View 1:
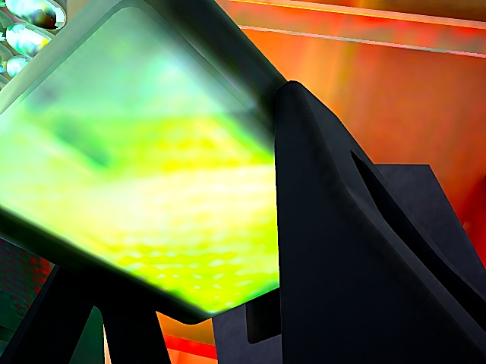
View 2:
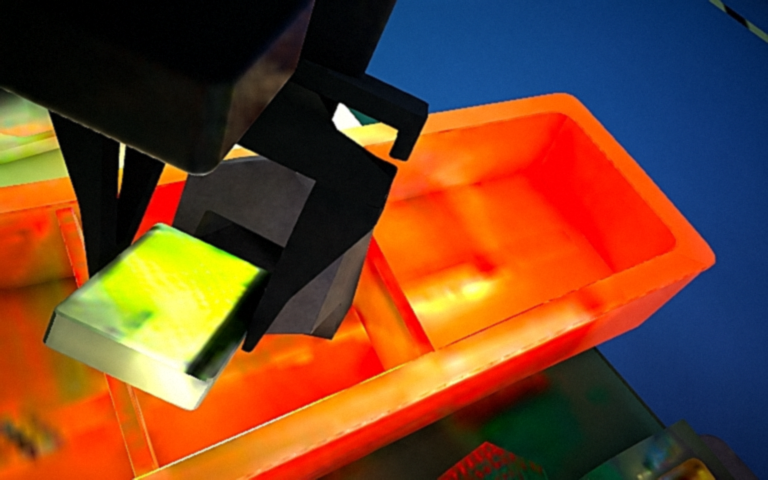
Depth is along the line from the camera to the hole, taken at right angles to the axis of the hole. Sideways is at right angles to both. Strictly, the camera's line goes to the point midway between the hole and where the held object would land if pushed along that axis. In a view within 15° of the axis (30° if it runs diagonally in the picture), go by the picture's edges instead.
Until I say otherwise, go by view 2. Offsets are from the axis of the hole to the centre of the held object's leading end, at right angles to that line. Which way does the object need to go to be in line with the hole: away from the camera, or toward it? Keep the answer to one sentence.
It needs to go away from the camera.
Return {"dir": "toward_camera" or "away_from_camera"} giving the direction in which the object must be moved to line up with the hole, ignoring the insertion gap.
{"dir": "away_from_camera"}
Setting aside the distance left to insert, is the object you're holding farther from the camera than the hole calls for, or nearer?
Nearer
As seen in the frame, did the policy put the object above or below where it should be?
Above
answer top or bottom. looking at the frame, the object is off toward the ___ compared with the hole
top
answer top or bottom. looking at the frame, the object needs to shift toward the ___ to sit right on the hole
bottom
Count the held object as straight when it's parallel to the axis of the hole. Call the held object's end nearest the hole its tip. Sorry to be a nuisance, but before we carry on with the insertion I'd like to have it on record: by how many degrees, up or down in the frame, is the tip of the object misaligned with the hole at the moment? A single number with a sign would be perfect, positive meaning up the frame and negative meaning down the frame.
+13°
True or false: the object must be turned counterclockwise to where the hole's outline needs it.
True
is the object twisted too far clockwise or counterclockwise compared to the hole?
clockwise
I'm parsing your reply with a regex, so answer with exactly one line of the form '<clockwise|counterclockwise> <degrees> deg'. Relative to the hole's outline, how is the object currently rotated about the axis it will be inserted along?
clockwise 2 deg
